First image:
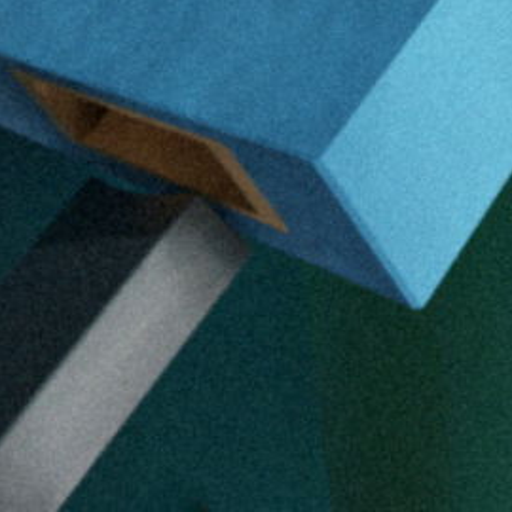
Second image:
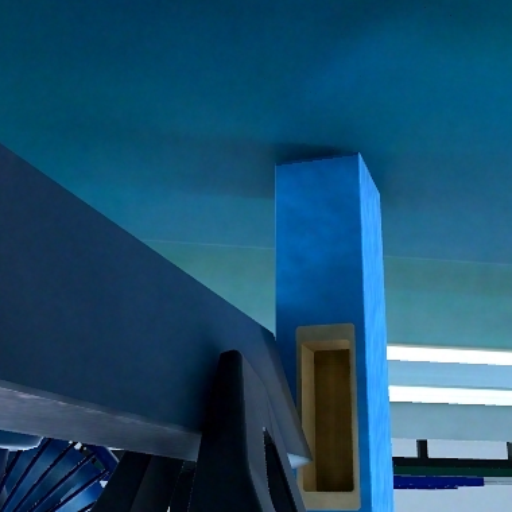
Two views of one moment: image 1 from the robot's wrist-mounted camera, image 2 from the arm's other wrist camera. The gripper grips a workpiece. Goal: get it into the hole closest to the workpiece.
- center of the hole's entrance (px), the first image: (134,141)
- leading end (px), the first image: (166,208)
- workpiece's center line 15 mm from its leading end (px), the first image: (88,304)
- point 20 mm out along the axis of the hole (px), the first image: (21,277)
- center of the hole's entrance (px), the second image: (326,413)
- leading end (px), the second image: (274,401)
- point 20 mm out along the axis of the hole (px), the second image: (304,404)
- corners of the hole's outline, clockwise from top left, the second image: (301,342), (349,339), (354,492), (302,491)
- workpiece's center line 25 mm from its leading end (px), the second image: (239,385)
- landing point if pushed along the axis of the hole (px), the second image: (275,402)
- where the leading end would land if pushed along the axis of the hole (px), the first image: (171,201)
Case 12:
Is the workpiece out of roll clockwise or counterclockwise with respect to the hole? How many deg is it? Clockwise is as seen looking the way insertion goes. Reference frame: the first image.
18° counterclockwise
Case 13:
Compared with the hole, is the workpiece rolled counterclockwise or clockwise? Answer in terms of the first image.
counterclockwise
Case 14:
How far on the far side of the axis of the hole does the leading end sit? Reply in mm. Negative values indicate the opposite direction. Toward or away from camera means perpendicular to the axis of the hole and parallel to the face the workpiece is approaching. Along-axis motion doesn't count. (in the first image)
+10.5
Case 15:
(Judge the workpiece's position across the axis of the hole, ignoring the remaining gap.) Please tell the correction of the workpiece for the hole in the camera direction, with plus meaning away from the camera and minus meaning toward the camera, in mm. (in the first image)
-10.5 mm
